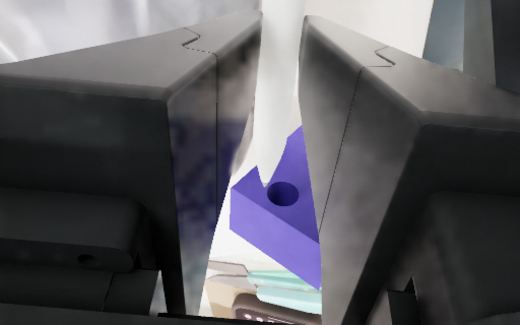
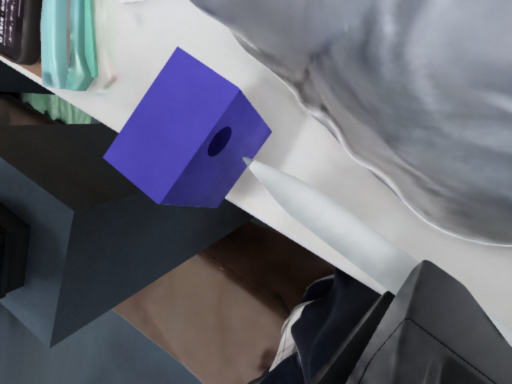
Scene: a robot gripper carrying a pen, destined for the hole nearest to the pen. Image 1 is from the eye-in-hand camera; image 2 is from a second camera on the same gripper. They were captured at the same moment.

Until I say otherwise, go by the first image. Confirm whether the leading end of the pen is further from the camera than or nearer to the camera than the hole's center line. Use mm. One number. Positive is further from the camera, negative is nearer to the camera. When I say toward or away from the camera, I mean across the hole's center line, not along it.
-9.8
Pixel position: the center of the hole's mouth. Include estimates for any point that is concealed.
[282, 193]
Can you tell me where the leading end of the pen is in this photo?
[264, 186]
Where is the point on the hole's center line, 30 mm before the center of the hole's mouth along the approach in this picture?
[291, 134]
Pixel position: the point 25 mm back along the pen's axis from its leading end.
[270, 131]
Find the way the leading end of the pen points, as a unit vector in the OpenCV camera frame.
[-0.06, 0.69, 0.72]
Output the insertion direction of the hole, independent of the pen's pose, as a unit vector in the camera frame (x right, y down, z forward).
[-0.06, 0.69, 0.72]
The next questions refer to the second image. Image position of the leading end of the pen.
[243, 157]
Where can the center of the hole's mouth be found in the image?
[219, 141]
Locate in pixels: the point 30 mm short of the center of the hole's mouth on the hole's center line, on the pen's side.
[291, 194]
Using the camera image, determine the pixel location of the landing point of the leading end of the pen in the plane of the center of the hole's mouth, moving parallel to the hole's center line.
[207, 131]
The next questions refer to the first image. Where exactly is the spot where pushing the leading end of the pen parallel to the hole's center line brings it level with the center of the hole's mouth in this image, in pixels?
[262, 212]
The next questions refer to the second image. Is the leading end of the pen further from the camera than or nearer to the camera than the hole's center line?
Nearer
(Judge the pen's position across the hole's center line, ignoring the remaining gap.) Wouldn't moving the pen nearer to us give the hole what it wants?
No
